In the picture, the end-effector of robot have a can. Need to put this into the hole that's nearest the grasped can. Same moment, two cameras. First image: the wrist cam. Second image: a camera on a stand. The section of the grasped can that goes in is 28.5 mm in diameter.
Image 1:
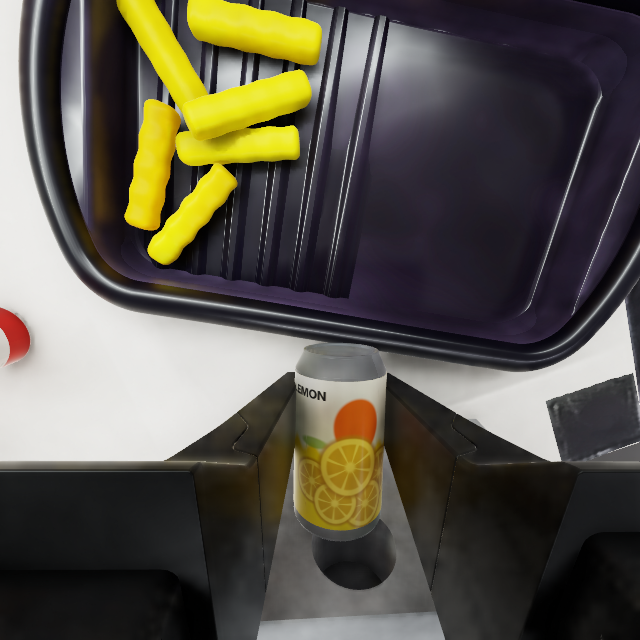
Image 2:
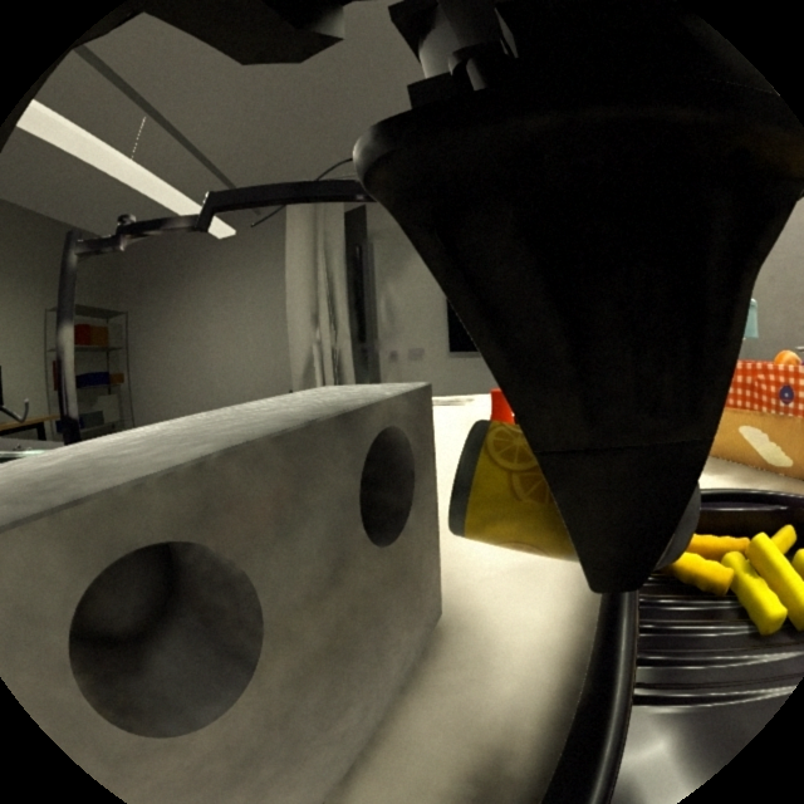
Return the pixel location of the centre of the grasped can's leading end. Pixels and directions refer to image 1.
(336, 508)
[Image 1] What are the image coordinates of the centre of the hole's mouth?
(353, 543)
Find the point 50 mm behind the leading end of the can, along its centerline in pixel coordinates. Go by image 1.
(340, 357)
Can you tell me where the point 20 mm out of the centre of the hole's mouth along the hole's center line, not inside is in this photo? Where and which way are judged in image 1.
(355, 495)
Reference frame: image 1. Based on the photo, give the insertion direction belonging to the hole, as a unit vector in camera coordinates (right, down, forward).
[-0.01, 0.97, 0.26]
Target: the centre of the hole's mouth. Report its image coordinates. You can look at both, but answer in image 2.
(391, 487)
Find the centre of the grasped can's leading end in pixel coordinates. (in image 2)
(466, 476)
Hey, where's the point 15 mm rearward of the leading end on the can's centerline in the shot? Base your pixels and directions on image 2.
(528, 490)
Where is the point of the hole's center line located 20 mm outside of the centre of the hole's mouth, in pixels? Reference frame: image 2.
(474, 494)
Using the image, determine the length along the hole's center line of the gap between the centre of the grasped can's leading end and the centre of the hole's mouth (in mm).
17 mm
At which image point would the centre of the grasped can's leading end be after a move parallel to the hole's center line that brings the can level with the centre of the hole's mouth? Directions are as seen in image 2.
(401, 472)
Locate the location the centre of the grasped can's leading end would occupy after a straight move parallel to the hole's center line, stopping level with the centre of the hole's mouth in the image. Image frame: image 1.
(335, 548)
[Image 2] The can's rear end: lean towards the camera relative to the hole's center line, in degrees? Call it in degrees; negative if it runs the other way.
-3
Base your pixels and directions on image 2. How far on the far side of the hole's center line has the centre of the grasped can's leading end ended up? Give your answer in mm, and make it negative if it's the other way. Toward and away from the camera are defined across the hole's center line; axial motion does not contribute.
5
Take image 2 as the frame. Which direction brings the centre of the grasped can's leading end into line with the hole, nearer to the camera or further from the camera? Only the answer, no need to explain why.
Nearer
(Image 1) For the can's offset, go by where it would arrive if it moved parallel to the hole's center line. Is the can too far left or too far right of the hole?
left
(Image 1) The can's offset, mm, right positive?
-6 mm
